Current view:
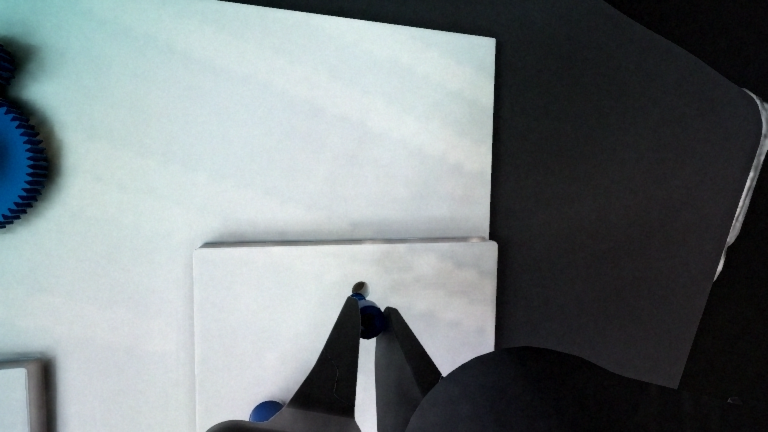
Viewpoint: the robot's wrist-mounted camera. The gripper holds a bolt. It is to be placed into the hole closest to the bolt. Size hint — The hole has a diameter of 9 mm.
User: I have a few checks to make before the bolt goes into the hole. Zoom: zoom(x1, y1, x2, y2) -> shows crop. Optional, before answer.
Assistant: zoom(310, 250, 410, 350)
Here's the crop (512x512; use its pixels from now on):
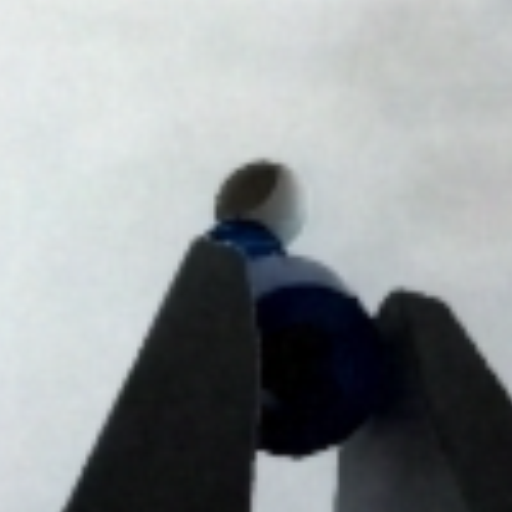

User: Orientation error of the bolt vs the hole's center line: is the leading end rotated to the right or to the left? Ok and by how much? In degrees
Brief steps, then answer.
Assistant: Leading end at x=236, y=263
20 mm back along its center line: x=277, y=333
If it were straight, that would be at x=283, y=340
The difference has a component of 6.1 px to the left
At about 12.99 px/mm, that's 6.1 / 12.99 = 0.5 mm
Its rear end leans asin(0.5 / 20) = 1° that way, so its leading end points to the right
=> right, 1 degree
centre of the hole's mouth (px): x=263, y=207
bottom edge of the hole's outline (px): x=263, y=254
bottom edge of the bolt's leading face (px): x=236, y=310
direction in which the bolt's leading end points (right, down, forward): [-0.23, -0.04, 0.97]
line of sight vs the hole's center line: 19 degrees
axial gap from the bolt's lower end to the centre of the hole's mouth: 17.1 mm
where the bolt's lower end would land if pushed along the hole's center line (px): x=203, y=210
